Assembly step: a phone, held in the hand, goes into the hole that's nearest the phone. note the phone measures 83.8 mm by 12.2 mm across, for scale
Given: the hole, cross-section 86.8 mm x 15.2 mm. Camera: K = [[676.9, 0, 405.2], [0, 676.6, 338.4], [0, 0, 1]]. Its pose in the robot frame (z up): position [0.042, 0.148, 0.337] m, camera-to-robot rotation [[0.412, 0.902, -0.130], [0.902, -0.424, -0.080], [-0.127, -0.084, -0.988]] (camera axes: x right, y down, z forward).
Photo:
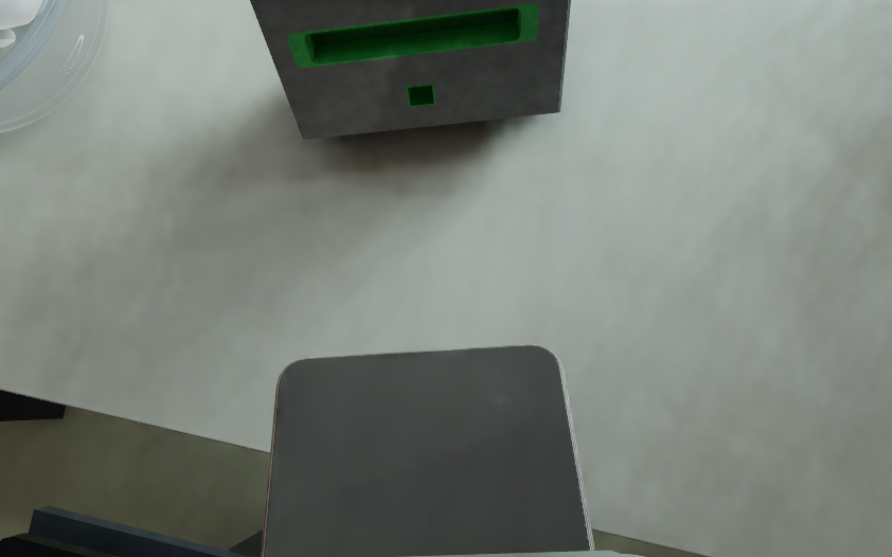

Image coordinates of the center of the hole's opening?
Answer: (412, 37)
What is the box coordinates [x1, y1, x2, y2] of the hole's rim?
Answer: [302, 7, 521, 64]
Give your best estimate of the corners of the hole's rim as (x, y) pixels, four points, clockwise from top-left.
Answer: (302, 34), (521, 7), (520, 40), (312, 64)
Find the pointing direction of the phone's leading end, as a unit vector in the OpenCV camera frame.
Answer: [-0.02, -0.84, 0.54]
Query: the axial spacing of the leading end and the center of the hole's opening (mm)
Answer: 145.0
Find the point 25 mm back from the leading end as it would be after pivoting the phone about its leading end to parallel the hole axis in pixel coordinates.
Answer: (419, 437)
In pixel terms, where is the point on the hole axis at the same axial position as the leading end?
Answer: (419, 364)
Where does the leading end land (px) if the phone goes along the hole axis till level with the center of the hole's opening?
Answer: (411, 27)
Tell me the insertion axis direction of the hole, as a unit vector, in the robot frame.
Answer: [-0.87, 0.33, -0.36]
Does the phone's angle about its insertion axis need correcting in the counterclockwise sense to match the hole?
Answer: Yes.
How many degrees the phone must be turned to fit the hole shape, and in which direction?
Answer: 3° counterclockwise
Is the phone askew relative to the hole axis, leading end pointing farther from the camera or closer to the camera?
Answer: Farther
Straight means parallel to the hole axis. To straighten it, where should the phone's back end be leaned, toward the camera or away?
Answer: It should be leaned away from the camera.
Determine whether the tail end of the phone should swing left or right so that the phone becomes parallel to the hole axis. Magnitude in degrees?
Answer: 1° left
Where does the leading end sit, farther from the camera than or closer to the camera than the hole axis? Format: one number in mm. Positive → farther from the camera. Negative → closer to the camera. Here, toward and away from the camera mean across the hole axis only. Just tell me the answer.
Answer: -4.9
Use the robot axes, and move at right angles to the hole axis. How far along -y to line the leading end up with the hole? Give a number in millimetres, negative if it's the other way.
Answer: 0.7
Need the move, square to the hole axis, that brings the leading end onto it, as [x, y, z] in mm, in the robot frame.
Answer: [1.6, -0.7, -4.6]
